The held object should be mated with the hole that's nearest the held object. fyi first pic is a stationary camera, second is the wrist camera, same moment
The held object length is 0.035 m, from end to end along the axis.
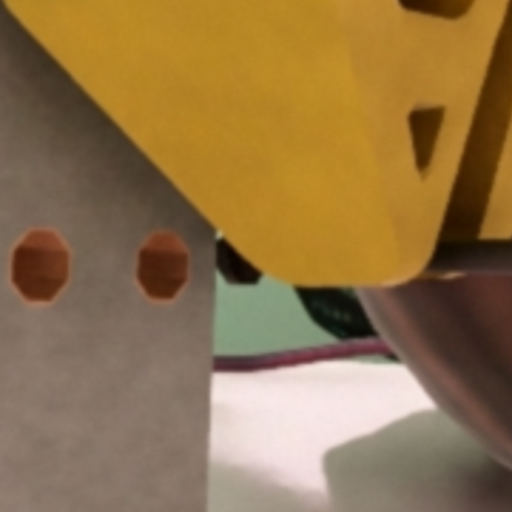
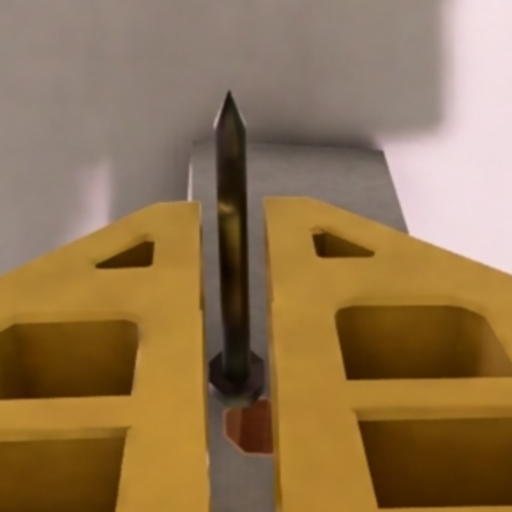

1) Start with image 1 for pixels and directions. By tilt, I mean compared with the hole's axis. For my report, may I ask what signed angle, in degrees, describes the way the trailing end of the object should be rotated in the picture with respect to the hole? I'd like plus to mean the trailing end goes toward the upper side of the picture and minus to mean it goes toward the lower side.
-5°
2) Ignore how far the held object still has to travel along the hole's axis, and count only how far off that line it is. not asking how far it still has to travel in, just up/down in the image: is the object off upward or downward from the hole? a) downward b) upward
b
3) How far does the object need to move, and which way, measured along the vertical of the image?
1.9 mm toward the bottom
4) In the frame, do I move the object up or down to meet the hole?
down
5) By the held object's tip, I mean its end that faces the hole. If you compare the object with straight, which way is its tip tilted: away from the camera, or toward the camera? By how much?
Toward the camera, 5 degrees
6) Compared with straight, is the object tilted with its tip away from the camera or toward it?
It's tilted with its tip toward the camera.
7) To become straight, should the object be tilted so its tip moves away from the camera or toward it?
It should be tilted so its tip moves away from the camera.
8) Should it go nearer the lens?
Yes
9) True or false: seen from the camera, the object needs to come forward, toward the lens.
True
